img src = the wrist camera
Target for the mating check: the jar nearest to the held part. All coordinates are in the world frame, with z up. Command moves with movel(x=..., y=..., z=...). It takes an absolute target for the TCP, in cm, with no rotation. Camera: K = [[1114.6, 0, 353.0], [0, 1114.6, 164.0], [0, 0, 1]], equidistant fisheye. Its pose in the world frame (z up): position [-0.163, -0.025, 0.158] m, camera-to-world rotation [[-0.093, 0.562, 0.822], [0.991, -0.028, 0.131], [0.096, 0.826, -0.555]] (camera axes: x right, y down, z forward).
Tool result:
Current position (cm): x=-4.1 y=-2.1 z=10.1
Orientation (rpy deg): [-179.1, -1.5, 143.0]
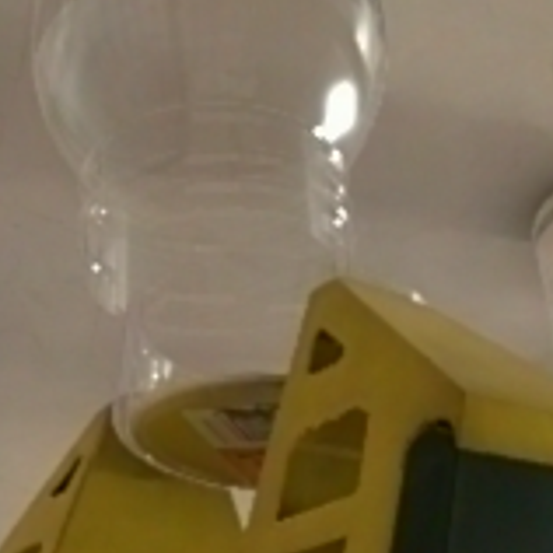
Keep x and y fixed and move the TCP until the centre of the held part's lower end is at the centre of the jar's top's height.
movel(x=-4.1, y=-2.1, z=9.5)
